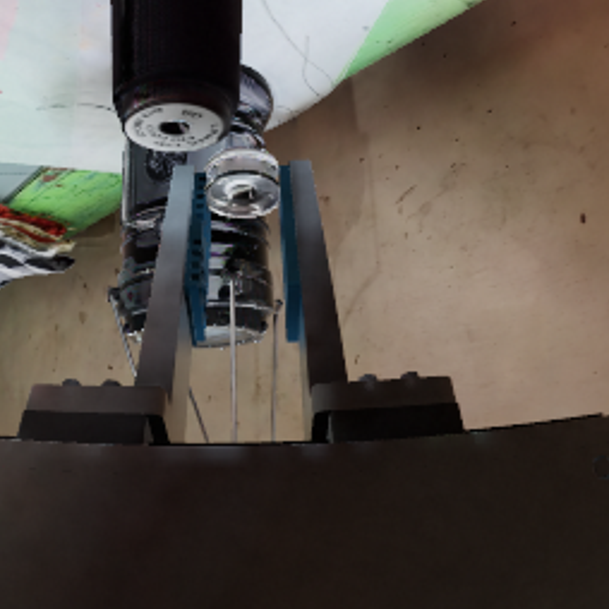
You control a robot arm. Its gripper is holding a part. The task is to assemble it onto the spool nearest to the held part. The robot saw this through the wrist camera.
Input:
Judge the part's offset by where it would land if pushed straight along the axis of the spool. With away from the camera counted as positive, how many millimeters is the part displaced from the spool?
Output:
3.2 mm
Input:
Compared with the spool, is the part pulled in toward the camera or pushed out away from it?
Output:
Pushed out
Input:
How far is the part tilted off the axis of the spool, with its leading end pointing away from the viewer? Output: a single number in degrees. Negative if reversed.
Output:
12
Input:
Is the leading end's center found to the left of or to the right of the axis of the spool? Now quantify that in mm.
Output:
18.6 mm right
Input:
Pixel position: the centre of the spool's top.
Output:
(176, 127)
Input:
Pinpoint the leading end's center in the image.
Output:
(241, 168)
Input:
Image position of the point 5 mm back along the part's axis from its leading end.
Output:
(242, 183)
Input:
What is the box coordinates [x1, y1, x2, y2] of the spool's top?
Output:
[121, 99, 231, 152]
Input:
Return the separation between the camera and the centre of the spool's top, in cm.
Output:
18.5 cm
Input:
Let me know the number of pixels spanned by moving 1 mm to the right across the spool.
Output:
3.5
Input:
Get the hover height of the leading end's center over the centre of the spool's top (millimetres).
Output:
11.9
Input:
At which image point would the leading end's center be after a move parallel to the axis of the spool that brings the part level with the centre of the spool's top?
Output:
(240, 132)
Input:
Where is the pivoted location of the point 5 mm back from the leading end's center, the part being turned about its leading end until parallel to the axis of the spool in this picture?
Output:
(242, 185)
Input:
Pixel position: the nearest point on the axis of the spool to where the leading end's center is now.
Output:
(176, 165)
